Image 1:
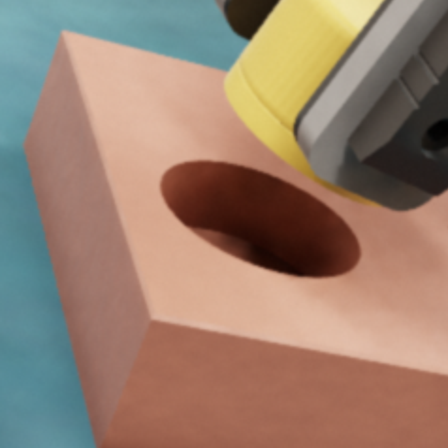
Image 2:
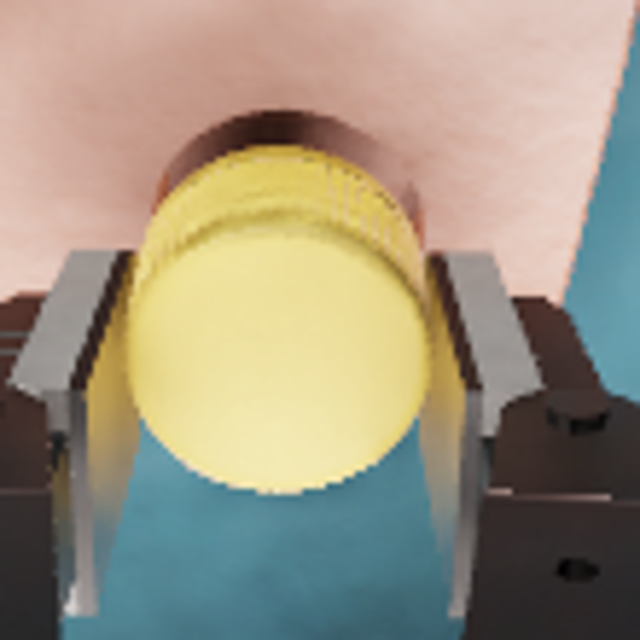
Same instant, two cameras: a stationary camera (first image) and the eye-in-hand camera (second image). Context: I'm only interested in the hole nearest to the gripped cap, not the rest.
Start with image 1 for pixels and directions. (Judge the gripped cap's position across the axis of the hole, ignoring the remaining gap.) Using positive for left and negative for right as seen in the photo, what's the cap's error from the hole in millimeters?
-2.3 mm
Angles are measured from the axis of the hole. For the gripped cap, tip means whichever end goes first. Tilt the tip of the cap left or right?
Right
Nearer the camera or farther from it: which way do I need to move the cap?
Nearer the camera.
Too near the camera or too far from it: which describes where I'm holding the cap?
Too far from it.
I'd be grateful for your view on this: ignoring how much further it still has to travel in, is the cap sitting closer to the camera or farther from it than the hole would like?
farther
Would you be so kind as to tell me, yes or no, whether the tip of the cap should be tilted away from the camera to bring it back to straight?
Yes
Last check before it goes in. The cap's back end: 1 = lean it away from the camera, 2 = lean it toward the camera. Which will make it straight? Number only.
2
